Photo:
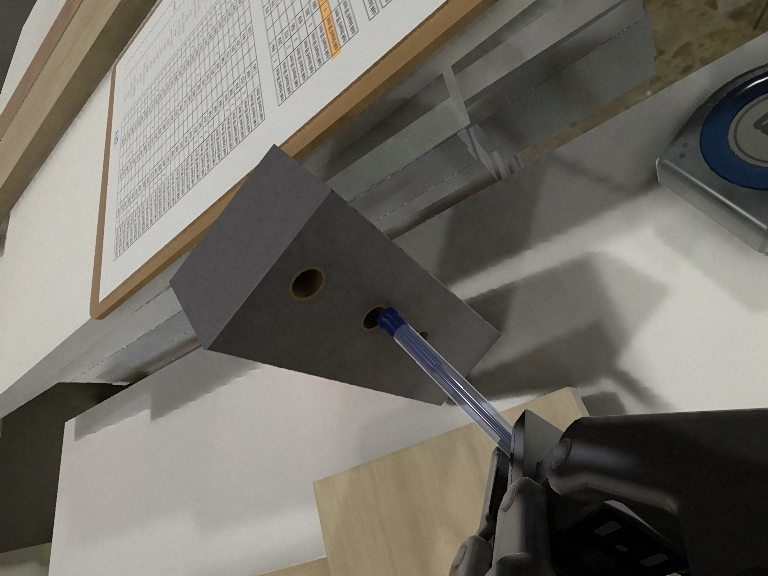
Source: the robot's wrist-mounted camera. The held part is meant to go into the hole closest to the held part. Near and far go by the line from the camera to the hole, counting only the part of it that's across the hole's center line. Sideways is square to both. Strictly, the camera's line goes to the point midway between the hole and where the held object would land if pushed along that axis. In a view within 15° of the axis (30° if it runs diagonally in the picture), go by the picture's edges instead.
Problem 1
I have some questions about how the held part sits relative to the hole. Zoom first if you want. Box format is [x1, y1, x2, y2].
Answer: [330, 250, 440, 360]
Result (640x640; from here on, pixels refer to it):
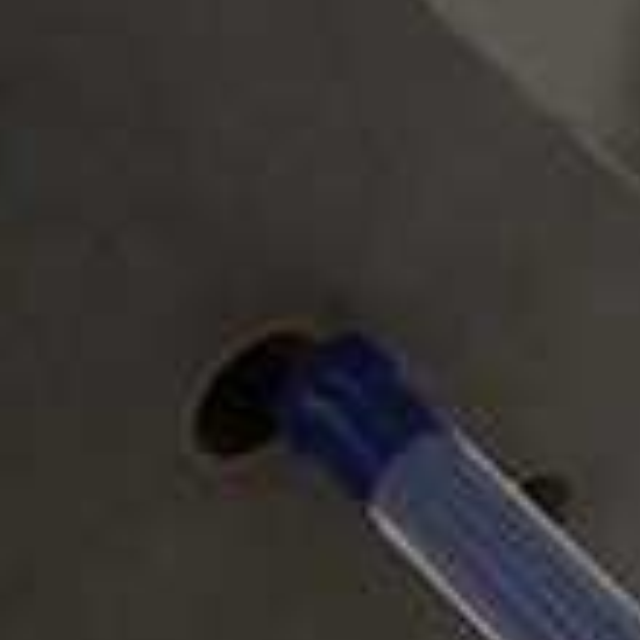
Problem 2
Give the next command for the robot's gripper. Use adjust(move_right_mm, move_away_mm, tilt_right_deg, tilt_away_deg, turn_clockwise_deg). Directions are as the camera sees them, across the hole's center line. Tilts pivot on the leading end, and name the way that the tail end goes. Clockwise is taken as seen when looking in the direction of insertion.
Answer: adjust(-3.6, -3.2, 0, 1, 0)
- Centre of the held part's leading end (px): (327, 387)
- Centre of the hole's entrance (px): (260, 395)
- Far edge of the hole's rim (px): (291, 426)
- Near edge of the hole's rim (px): (226, 362)
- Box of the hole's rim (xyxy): [194, 329, 323, 459]
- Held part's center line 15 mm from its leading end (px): (466, 525)
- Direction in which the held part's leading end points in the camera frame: [-0.58, -0.55, 0.60]
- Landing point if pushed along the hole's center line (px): (316, 376)
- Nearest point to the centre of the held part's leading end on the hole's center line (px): (270, 405)
